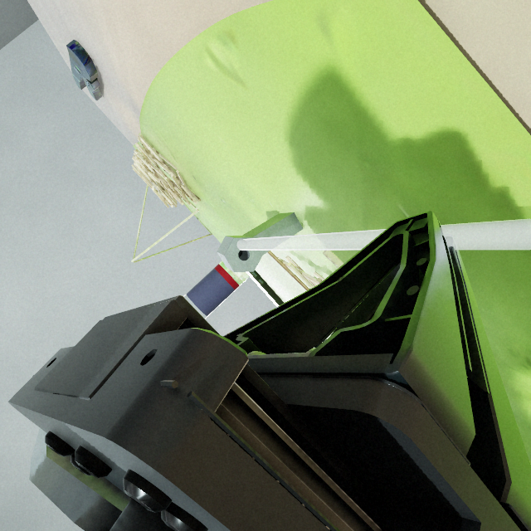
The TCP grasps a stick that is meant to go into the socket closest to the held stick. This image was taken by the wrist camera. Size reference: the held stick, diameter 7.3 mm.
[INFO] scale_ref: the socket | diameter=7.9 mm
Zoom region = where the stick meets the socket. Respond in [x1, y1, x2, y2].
[190, 200, 290, 300]
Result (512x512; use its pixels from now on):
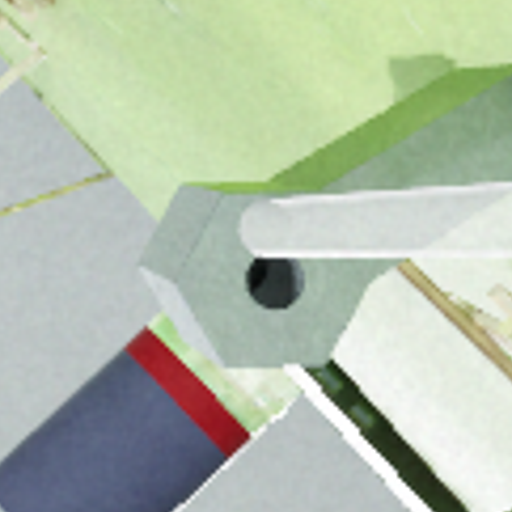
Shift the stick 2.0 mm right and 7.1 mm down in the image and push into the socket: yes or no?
No. Swing the stick's rear end 10° left and 3° down in the image, pivoting on its leading end. Then make that move, and slide it straight in.
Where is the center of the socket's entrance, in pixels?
(275, 280)
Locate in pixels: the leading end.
(266, 228)
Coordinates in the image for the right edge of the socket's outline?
(305, 279)
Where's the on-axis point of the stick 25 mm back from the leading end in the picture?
(341, 225)
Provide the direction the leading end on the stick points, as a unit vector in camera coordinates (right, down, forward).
[-0.41, -0.03, 0.91]
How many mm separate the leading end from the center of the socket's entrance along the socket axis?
Hard to tell when looking along the axis: probably 0 to 16 mm. A side view would settle it.
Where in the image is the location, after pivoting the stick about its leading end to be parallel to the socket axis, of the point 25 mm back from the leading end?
(306, 238)
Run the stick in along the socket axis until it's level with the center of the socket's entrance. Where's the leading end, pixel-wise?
(260, 226)
